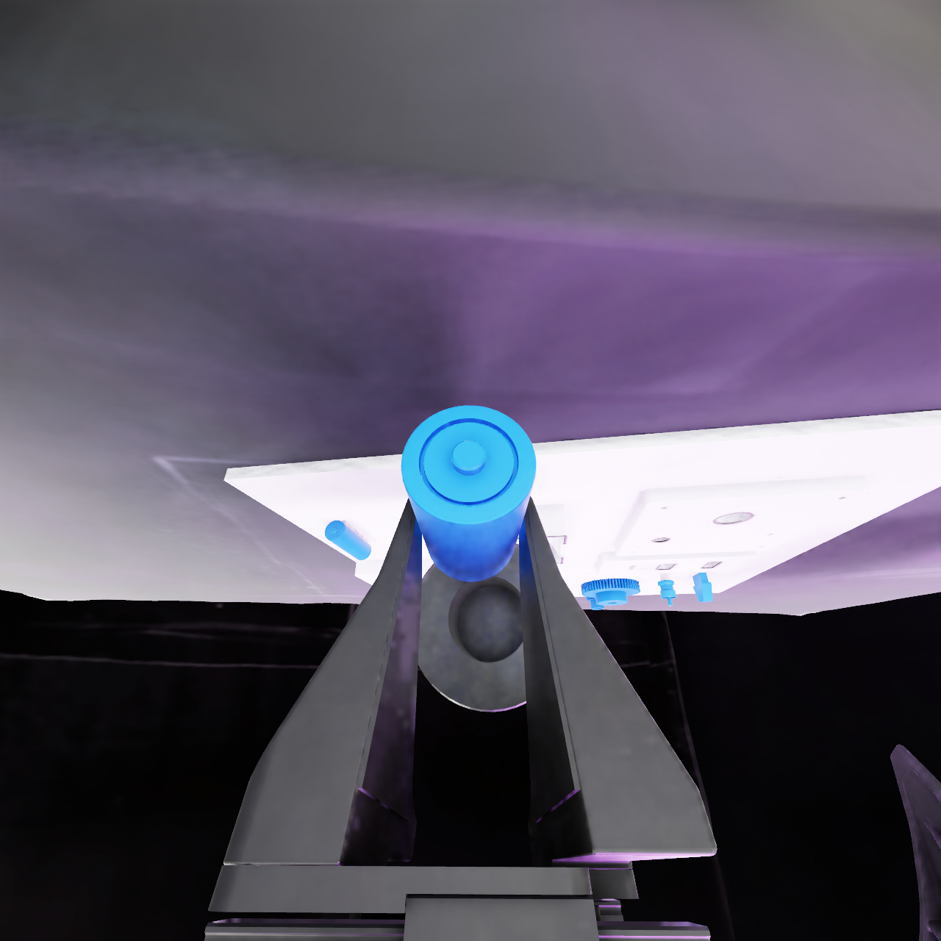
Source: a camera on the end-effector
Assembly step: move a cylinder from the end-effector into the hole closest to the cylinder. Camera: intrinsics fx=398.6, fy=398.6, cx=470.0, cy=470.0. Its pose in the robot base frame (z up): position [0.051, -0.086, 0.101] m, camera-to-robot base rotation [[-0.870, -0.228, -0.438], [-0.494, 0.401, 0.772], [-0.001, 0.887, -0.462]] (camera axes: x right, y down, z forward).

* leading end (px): (471, 537)
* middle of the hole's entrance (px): (487, 617)
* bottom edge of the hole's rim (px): (488, 662)
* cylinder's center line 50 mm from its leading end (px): (469, 474)
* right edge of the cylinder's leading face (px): (515, 537)
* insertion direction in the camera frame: [0.16, 0.46, 0.88]
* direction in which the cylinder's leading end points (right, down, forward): [0.01, 0.47, 0.88]
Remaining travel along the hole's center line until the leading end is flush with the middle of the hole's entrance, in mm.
Unclear from nearly end-on: about 21 to 40 mm. A look from the side would settle it.
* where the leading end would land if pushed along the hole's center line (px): (484, 562)
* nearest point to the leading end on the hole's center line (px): (474, 602)
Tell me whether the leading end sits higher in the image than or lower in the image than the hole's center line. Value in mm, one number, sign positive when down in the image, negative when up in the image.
-23.1
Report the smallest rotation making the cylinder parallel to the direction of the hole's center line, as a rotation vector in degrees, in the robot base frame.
[0, 0, 9]
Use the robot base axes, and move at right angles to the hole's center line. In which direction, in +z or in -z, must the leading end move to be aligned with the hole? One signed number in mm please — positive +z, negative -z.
+23.1
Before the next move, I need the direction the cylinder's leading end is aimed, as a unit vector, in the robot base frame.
[-0.50, 0.86, 0.01]
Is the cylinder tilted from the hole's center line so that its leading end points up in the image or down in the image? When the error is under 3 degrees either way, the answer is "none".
none
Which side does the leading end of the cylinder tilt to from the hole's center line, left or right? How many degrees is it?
left, 9 degrees
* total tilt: 9 degrees
